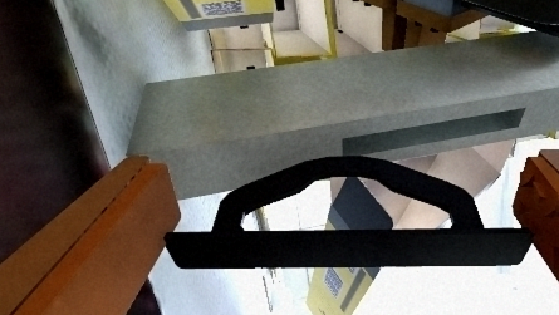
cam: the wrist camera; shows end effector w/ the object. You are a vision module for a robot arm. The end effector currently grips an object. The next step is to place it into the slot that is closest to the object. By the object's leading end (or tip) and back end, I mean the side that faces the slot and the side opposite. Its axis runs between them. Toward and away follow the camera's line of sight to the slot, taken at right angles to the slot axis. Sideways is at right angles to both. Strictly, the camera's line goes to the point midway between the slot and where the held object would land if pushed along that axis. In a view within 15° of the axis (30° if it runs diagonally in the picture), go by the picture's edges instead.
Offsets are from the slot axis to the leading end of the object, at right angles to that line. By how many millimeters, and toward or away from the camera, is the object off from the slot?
24.3 mm toward the camera.

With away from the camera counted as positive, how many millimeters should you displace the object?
24.3 mm

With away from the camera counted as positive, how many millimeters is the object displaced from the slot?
-24.3 mm

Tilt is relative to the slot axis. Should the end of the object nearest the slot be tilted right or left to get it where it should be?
left

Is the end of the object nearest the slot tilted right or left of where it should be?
right

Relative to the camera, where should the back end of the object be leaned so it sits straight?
Away from the camera

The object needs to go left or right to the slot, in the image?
Right

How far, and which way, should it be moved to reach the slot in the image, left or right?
22.8 mm right
